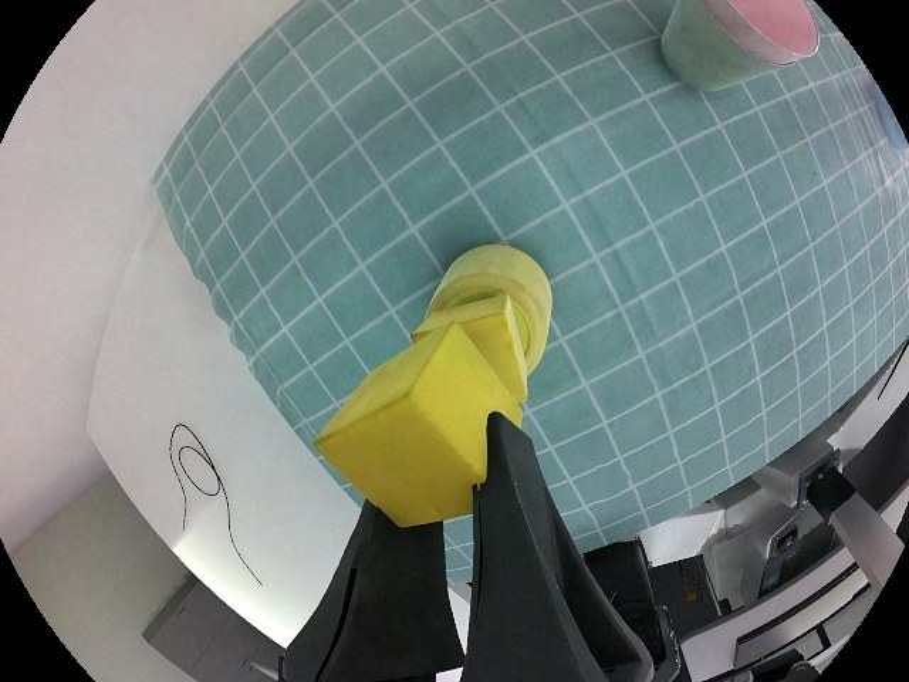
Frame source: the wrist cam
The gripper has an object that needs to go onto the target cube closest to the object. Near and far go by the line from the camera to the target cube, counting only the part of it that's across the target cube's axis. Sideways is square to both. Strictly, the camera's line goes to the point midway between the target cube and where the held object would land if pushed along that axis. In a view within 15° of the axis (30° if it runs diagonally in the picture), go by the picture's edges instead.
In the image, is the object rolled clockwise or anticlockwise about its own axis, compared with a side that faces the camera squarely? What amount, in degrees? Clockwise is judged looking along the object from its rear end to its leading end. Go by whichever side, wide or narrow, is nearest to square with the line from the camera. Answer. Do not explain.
clockwise, 32°

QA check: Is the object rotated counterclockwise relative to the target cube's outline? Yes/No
Yes

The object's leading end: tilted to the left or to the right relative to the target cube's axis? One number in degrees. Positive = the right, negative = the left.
0

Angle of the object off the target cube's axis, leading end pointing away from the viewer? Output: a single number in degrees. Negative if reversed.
-9

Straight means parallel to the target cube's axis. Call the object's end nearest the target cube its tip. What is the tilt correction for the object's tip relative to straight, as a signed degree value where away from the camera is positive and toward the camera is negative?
+9°

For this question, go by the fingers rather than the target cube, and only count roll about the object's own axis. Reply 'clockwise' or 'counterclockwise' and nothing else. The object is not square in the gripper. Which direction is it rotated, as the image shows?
counterclockwise

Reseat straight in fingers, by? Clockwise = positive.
+2°

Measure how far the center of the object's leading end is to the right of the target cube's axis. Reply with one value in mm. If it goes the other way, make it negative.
-5

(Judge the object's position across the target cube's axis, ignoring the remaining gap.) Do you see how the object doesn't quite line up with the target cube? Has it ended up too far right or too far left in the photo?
It's ended up too far left.
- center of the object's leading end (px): [444, 391]
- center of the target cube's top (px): [469, 369]
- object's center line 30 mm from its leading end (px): [409, 463]
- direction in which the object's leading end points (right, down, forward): [0.24, -0.44, 0.86]
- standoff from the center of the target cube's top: 21 mm
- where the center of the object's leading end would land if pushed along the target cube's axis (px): [456, 365]
